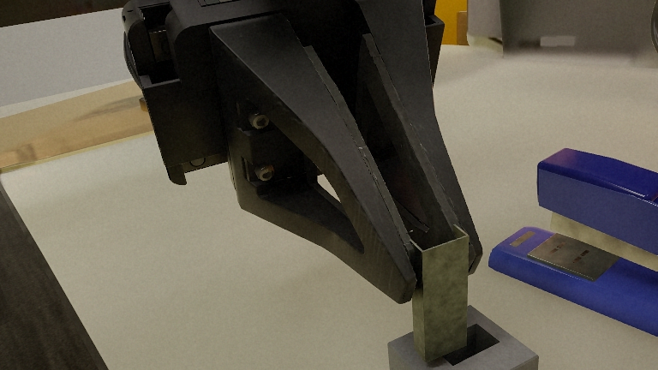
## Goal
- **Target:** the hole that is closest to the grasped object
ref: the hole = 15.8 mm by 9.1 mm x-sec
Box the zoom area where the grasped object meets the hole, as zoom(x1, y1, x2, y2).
zoom(340, 110, 600, 370)
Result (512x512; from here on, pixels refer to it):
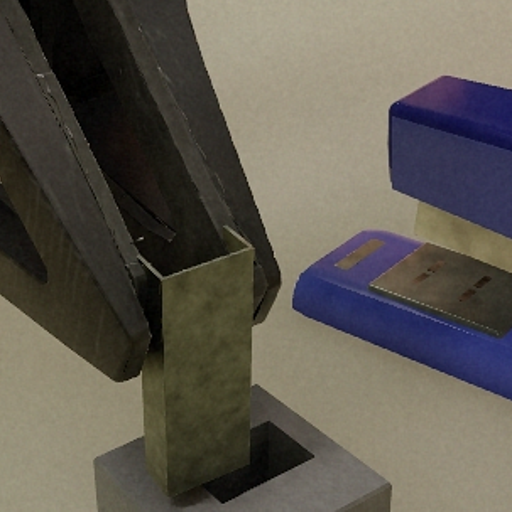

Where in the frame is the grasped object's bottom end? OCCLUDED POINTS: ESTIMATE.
(197, 467)

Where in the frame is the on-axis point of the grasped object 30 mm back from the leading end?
(195, 280)

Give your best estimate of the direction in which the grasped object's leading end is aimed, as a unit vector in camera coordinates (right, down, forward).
[0.11, 0.88, 0.47]

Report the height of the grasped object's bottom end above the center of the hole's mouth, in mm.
3 mm

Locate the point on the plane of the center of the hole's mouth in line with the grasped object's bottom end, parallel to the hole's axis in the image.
(198, 486)

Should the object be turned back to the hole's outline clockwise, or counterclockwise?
counterclockwise

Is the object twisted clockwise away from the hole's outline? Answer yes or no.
Yes

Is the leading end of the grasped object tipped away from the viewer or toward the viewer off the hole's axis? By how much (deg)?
away, 5°

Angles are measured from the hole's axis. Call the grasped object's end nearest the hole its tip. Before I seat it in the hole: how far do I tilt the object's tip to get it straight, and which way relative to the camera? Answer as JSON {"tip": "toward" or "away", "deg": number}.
{"tip": "toward", "deg": 5}

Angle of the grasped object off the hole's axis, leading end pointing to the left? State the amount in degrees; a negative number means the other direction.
1

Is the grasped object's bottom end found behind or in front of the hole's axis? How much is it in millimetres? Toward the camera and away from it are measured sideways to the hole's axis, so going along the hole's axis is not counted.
in front, 5 mm
